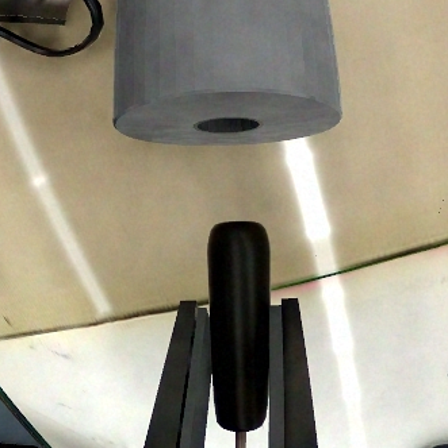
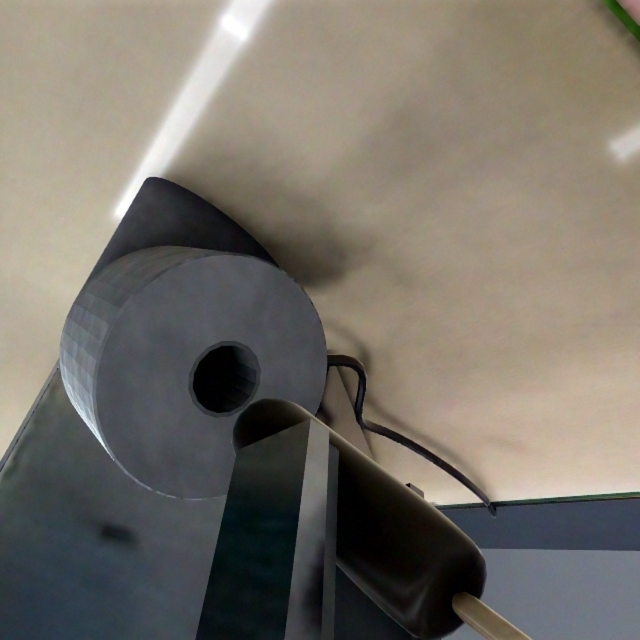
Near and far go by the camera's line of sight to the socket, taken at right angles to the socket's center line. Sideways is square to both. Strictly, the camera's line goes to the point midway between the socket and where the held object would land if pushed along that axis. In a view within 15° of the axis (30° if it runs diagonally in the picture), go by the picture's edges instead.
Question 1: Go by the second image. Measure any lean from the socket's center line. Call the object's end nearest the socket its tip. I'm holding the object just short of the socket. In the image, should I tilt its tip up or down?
Down
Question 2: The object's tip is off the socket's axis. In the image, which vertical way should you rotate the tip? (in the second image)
Down
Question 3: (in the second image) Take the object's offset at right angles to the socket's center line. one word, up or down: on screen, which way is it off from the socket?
down
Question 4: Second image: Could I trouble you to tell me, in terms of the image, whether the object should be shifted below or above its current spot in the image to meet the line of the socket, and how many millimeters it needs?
Above, 5.1 mm
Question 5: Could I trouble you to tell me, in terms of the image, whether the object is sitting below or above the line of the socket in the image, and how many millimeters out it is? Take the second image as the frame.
Below, 5.1 mm
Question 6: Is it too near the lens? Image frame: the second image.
Yes
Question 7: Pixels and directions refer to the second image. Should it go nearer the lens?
No
